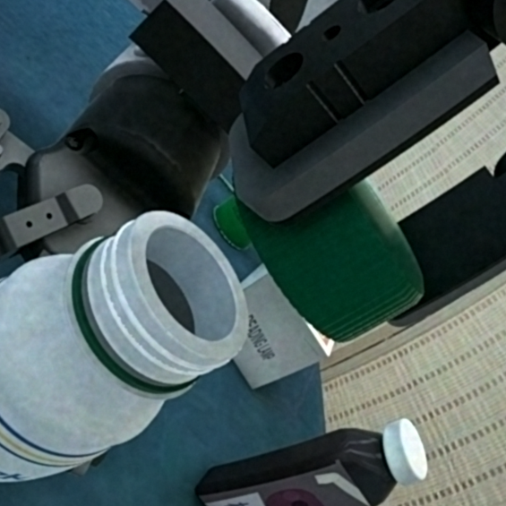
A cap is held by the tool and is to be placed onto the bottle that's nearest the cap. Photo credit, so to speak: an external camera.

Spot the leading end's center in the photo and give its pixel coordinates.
(300, 247)
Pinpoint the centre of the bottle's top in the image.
(195, 280)
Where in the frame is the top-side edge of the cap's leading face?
(244, 160)
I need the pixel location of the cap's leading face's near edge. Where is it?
(268, 273)
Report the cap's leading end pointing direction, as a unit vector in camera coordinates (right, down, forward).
[-0.72, 0.56, 0.40]
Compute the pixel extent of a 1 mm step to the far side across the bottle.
2.7
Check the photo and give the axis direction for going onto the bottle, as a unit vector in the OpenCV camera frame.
[-0.71, 0.57, 0.41]
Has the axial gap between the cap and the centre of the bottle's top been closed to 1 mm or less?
No
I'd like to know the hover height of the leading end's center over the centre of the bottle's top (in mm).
19.5
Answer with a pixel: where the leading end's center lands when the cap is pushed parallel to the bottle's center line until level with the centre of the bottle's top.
(227, 292)
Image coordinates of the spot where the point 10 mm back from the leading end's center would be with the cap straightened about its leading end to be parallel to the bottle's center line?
(342, 219)
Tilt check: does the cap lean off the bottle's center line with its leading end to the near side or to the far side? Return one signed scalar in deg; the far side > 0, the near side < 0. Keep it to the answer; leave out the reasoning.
0
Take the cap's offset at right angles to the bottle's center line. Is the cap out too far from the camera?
Yes
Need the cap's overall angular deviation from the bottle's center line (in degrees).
0
